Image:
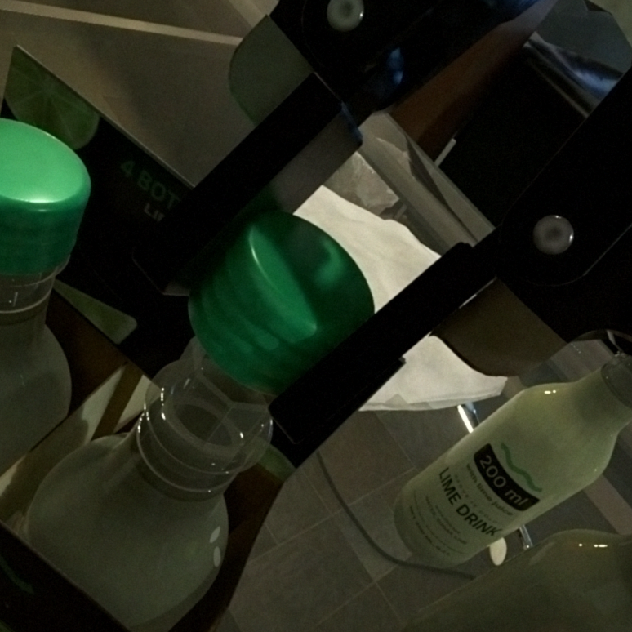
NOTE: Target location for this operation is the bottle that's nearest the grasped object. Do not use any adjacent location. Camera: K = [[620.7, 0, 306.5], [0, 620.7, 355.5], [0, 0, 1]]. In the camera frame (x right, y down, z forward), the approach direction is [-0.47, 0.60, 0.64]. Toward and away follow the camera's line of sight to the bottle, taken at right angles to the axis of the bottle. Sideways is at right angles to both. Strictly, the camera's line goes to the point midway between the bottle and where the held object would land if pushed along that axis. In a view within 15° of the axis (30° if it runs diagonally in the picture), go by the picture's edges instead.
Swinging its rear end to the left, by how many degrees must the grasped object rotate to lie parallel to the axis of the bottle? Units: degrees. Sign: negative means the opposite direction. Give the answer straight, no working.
7
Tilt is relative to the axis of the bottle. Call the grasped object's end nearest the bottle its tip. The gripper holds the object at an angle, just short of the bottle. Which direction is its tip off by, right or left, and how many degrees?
Left, 7 degrees
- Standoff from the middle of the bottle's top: 8 mm
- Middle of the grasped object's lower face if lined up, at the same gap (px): [264, 336]
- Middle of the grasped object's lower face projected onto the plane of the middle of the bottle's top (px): [235, 362]
